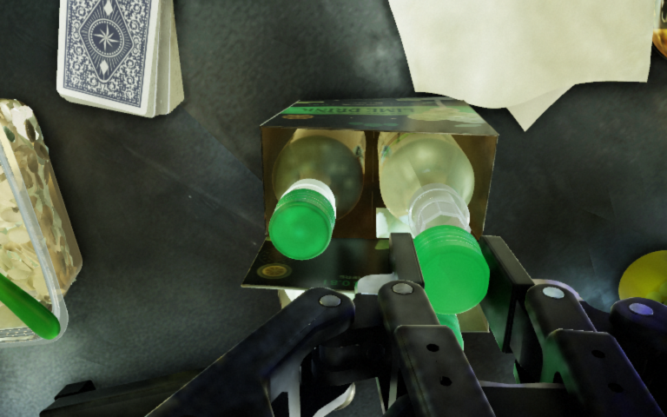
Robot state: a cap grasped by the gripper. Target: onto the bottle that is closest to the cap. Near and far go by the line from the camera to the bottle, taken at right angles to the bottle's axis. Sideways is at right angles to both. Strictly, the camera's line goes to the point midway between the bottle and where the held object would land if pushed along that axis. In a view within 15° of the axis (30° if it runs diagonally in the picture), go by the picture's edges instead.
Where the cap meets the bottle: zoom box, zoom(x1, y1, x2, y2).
zoom(380, 180, 500, 300)
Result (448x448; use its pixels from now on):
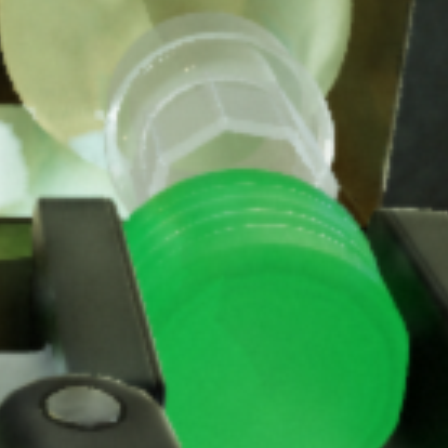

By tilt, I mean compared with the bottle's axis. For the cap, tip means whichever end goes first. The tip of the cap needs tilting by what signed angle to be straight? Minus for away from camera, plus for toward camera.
-2°

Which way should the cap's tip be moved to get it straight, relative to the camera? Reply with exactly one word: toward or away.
away

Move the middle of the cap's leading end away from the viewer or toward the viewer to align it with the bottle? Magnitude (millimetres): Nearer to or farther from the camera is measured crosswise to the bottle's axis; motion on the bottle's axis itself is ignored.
2.5 mm away

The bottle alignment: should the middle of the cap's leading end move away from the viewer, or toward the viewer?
Away

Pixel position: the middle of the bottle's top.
(239, 206)

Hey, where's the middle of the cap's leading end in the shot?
(231, 286)

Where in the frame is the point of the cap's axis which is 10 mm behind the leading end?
(248, 338)

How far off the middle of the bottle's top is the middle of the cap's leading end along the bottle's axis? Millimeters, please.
21.6 mm

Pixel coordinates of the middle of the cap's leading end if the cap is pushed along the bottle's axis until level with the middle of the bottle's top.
(203, 194)

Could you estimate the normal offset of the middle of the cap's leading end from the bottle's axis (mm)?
4.0
